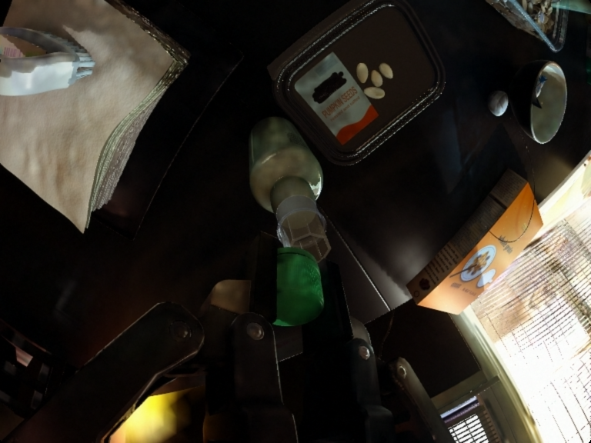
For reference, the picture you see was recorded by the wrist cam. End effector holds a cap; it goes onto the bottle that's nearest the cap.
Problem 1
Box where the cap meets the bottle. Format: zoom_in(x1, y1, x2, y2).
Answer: zoom_in(200, 160, 380, 340)
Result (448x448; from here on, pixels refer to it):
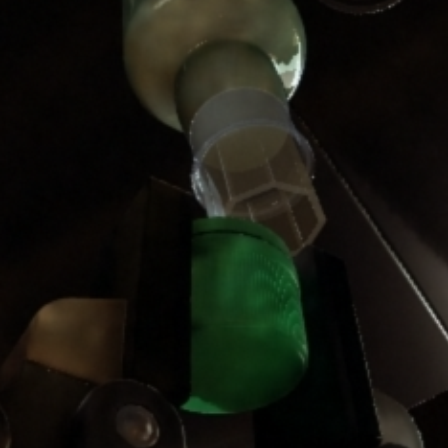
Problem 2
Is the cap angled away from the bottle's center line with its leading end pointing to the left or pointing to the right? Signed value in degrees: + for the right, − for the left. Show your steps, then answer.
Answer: Leading end at (218, 270)
20 mm back along its center line: (223, 368)
If it were straight, that would be at (239, 367)
The difference has a component of 15.3 px to the left
At about 6.8 px/mm, that's 15.3 / 6.8 = 2.2 mm
Its back end leans asin(2.2 / 20) = 6° that way, so its leading end points to the right
Answer: 6
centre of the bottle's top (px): (270, 226)
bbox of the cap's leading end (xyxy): [144, 215, 292, 317]
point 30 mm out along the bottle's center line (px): (313, 365)
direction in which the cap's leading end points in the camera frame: [-0.06, -0.59, 0.81]
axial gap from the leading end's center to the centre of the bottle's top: 7.3 mm
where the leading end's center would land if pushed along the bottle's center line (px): (212, 240)
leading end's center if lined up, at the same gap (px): (279, 255)
